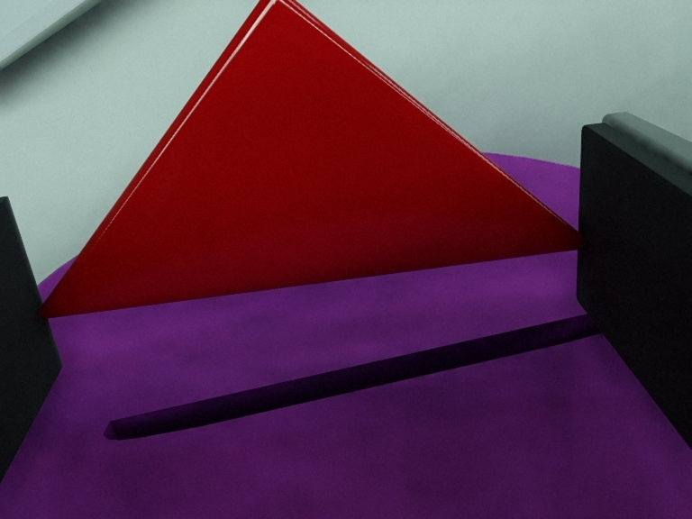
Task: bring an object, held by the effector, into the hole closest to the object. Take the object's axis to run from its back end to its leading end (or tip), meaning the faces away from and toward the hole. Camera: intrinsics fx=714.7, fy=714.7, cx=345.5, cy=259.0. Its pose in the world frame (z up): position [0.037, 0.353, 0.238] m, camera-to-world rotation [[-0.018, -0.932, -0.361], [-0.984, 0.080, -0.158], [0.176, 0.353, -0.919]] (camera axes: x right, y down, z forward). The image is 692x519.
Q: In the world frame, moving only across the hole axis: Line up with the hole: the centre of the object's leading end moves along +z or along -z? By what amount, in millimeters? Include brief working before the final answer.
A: Move right ≈ 8.1 mm, along [0.10, -0.99, 0.12]
Move farther from the camera ≈ -6.3 mm, along [0.26, -0.09, -0.96]
z: 8.1 × 0.12 + -6.3 × -0.96 = 7.0 mm
So: +z, 7.0 mm

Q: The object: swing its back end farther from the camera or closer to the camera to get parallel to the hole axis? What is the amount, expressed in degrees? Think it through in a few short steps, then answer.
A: Leading end at [316, 282]
30 mm back along its center line: [287, 82]
If it were straight, that would be at [286, 93]
The difference has a component of 13.8 px farther from the camera
At about 3.1 px/mm, that's 13.8 / 3.1 = 4.5 mm
Its back end leans asin(4.5 / 30) = 9° that way, so its leading end points closer to the camera
So: Closer, 9°

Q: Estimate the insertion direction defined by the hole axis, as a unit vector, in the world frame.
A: [-0.96, -0.13, -0.24]

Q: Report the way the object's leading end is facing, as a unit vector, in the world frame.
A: [-0.99, -0.11, -0.10]

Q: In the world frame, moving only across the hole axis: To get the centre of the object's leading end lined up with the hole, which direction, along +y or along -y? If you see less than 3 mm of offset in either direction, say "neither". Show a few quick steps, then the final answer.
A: Move right ≈ 8.1 mm, along [0.10, -0.99, 0.12]
Move farther from the camera ≈ -6.3 mm, along [0.26, -0.09, -0.96]
y: 8.1 × -0.99 + -6.3 × -0.09 = -7.5 mm
So: -y

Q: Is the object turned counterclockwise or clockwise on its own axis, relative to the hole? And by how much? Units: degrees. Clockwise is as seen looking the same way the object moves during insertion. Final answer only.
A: Clockwise, 7°

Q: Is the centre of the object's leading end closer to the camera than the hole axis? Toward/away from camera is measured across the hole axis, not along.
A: No

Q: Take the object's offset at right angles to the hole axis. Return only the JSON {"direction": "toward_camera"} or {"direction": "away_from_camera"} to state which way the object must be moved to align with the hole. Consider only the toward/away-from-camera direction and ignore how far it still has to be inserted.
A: {"direction": "toward_camera"}
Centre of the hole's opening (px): [381, 372]
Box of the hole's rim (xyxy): [103, 309, 631, 436]
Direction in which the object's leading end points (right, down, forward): [0.10, 0.88, 0.47]
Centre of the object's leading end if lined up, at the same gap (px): [374, 302]
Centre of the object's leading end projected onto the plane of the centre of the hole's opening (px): [326, 350]
